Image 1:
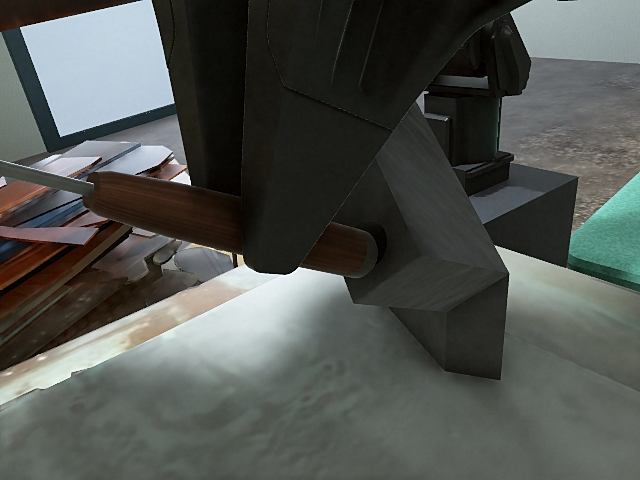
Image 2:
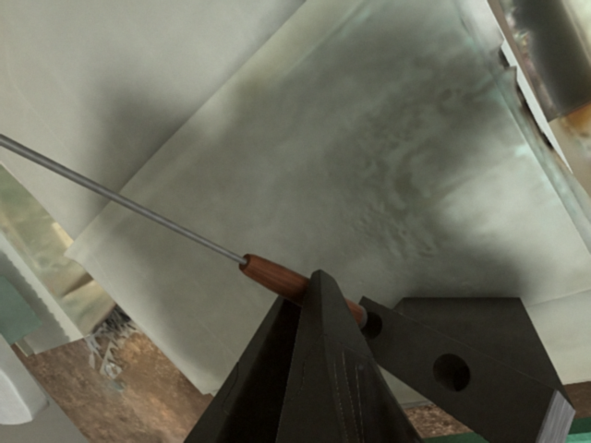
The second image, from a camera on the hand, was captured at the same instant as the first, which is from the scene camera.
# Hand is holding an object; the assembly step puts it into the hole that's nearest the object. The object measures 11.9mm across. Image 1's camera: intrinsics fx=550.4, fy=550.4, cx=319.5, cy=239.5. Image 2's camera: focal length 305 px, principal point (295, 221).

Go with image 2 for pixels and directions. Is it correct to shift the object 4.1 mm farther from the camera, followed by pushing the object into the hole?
Not yet. That move goes the wrong way. Swing the object's rear end 3° up in the image, pivoting on its leading end. Shift the object 4.1 mm closer to the camera. Then slide it straight in.
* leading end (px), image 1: (362, 255)
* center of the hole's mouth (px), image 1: (367, 244)
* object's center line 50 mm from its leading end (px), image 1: (196, 215)
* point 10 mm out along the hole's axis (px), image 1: (341, 238)
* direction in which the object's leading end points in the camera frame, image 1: [0.67, 0.17, 0.72]
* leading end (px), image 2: (358, 319)
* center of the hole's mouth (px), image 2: (369, 325)
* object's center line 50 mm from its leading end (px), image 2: (285, 282)
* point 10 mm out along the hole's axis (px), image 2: (358, 318)
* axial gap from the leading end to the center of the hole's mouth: 4.3 mm
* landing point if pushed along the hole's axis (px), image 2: (363, 321)
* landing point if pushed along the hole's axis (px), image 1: (373, 257)
